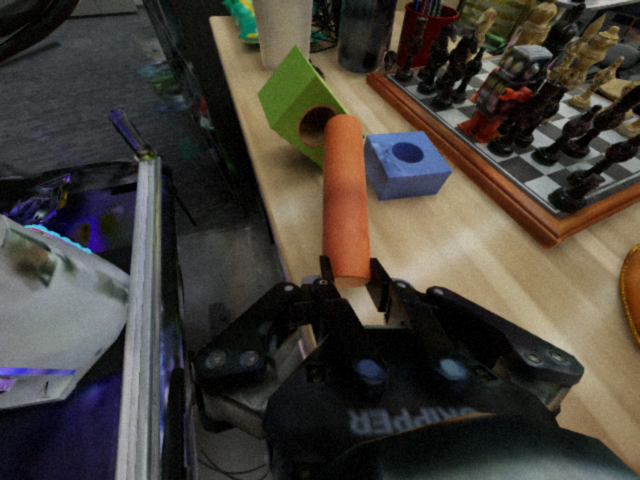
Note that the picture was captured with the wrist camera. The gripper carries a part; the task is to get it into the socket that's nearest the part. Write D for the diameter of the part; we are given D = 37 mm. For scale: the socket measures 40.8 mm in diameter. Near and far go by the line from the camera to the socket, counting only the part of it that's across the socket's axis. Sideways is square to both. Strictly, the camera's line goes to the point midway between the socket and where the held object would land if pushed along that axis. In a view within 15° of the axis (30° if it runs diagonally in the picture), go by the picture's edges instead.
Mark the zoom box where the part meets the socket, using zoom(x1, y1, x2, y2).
zoom(280, 50, 510, 280)
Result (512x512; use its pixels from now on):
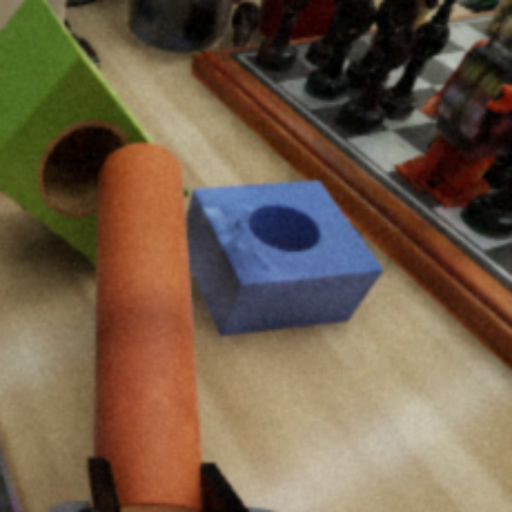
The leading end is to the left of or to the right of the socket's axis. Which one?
Right
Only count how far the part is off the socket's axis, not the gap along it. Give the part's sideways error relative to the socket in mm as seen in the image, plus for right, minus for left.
+18.2 mm
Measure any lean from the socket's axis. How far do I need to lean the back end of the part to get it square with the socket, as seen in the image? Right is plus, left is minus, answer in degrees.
21°
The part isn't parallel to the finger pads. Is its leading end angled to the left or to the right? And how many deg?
Right, 1°
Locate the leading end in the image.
(139, 179)
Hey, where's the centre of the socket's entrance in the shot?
(86, 172)
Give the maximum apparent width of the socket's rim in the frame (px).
94 px
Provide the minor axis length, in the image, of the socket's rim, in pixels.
77 px
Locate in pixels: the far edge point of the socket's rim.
(105, 202)
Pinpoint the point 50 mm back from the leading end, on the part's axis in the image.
(142, 271)
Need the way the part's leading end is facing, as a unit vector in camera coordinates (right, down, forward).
[0.02, -0.92, 0.39]
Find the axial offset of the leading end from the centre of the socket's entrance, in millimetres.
16.5 mm
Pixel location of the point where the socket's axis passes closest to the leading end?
(98, 193)
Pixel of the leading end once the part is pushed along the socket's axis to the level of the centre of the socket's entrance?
(126, 158)
